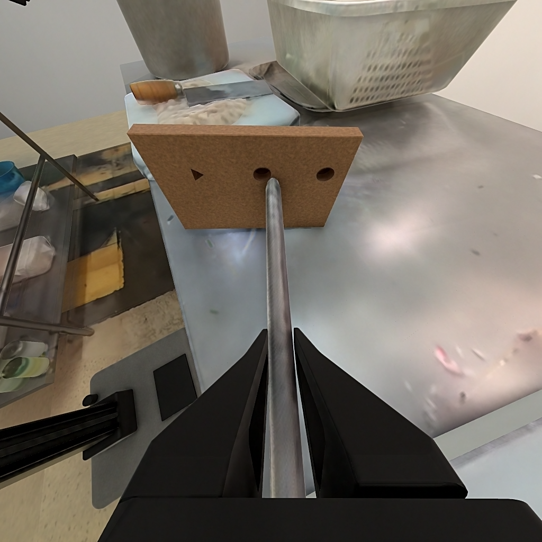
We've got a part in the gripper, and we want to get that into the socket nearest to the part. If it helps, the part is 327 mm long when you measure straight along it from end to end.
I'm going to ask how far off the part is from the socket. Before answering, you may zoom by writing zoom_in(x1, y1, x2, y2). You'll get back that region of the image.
zoom_in(230, 130, 330, 230)
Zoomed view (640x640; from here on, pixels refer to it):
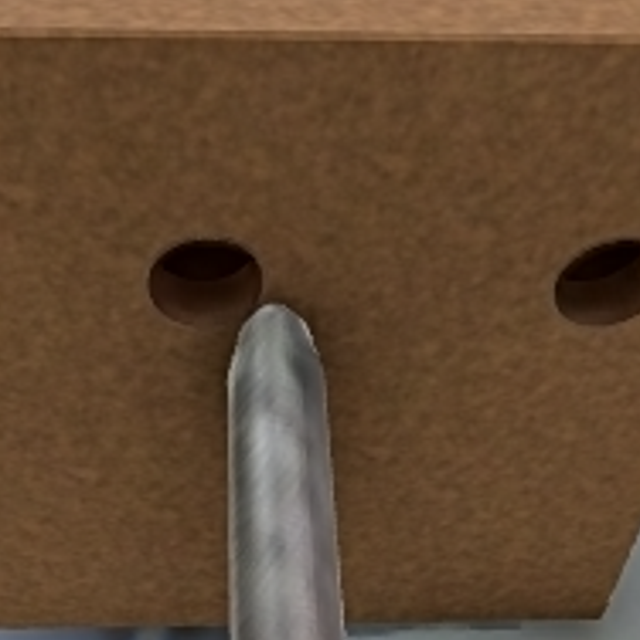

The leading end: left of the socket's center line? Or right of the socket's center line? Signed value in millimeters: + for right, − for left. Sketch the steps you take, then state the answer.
Leading end at (273, 316), socket at (205, 285)
Gap along the axis ≈ 1.8 mm
Pushed straight in, it lands at (272, 308)
Its miss has a component of 65.3 px right
Scale that way ≈ 6.45 px/mm
Offset = 65.3 / 6.45 = 10.1 mm
Answer: +10.1

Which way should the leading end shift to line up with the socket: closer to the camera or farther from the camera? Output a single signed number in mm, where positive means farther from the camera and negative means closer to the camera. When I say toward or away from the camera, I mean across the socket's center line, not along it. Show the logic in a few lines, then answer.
Leading end at (273, 316), socket at (205, 285)
Gap along the axis ≈ 1.8 mm
Pushed straight in, it lands at (272, 308)
Its miss has a component of 28.6 px farther from the camera
Scale that way ≈ 6.23 px/mm
Offset = 28.6 / 6.23 = 4.6 mm
Answer: -4.6

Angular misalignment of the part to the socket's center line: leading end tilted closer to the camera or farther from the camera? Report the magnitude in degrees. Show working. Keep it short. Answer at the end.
If it were straight, the part would be seen about 33° from end-on
It's seen about 38° from end-on
Its back end leans 38 - 33 = 5° farther from the camera, so its leading end points closer to the camera
Answer: 5 degrees closer
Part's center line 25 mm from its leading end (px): (279, 433)
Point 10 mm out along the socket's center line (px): (207, 325)
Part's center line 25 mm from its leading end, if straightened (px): (282, 422)
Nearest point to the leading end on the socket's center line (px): (205, 292)
